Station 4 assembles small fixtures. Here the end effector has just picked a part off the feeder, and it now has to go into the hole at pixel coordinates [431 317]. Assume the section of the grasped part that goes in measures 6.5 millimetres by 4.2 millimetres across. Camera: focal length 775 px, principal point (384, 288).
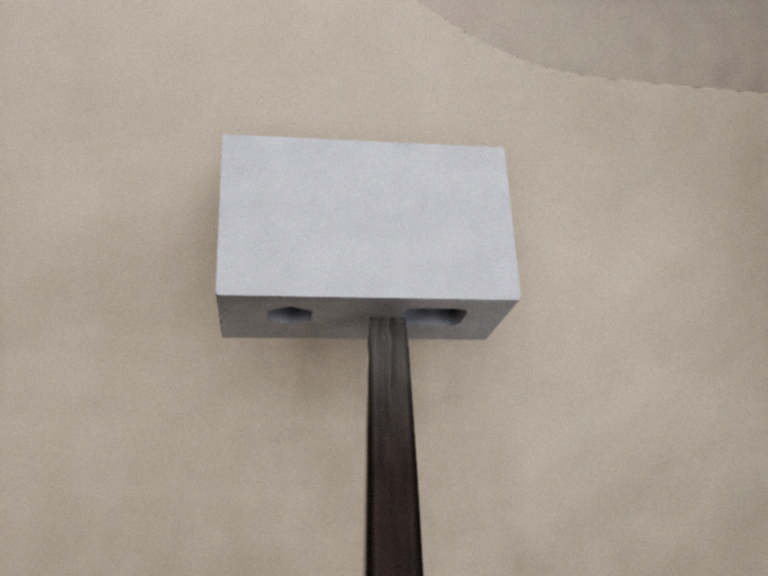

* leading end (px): (387, 317)
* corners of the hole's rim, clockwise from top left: (404, 308), (469, 309), (457, 326), (395, 325)
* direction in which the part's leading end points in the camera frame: [-0.02, -0.94, 0.33]
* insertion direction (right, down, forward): [-0.04, -0.93, 0.37]
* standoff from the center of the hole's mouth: 2 mm
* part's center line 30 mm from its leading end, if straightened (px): (396, 530)
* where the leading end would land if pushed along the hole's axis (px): (387, 307)

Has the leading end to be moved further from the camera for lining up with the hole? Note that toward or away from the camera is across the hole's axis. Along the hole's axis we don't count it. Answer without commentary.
yes

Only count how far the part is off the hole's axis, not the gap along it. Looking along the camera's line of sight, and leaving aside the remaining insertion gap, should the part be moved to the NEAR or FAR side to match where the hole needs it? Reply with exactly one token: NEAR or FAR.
FAR

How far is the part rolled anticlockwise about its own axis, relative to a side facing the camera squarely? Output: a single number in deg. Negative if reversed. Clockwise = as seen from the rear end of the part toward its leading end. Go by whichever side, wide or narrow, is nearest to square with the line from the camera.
-8.2

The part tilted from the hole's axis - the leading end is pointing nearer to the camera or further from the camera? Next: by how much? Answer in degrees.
nearer, 2.5°

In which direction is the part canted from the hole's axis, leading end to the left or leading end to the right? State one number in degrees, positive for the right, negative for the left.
1.3

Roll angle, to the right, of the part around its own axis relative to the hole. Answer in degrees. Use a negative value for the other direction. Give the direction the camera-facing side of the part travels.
-0.9
